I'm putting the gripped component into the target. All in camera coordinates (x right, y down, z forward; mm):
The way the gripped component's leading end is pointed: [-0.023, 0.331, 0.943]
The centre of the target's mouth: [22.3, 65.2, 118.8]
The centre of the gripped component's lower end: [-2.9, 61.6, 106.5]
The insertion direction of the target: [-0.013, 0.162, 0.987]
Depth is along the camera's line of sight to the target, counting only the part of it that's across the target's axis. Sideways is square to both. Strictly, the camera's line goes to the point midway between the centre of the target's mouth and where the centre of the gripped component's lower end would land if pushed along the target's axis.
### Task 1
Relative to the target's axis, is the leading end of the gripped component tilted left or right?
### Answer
left
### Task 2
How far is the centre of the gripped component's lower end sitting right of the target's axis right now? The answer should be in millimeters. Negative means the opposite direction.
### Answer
-24.2
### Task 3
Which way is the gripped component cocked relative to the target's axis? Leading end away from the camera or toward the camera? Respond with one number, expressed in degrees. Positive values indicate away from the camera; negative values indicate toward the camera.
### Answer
+10
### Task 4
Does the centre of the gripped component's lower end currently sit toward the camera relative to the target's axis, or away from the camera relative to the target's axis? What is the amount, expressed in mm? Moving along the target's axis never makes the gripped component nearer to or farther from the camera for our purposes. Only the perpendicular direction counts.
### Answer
toward, 7.8 mm
